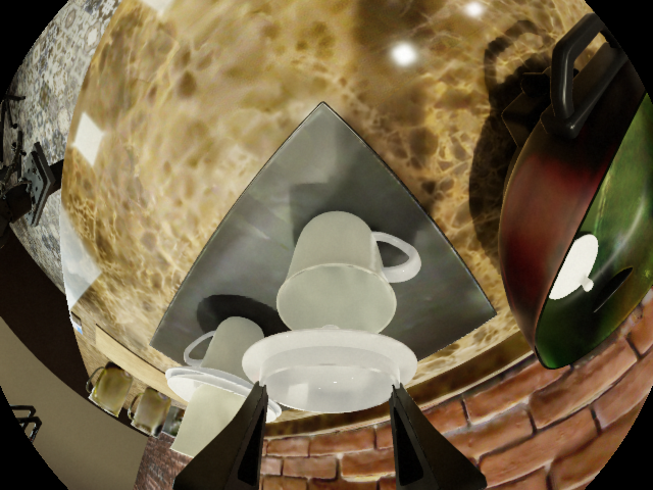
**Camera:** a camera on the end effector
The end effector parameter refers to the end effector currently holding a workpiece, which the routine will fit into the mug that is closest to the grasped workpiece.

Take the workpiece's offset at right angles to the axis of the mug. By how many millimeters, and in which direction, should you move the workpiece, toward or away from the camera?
6.3 mm away from the camera
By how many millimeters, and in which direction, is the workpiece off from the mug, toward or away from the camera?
6.3 mm toward the camera
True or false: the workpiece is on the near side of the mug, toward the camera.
True
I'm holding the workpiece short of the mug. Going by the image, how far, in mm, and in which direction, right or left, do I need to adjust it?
3.7 mm, right
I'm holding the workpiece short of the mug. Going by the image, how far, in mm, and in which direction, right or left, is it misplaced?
3.7 mm, left
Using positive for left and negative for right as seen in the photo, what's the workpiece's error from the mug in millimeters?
+3.7 mm
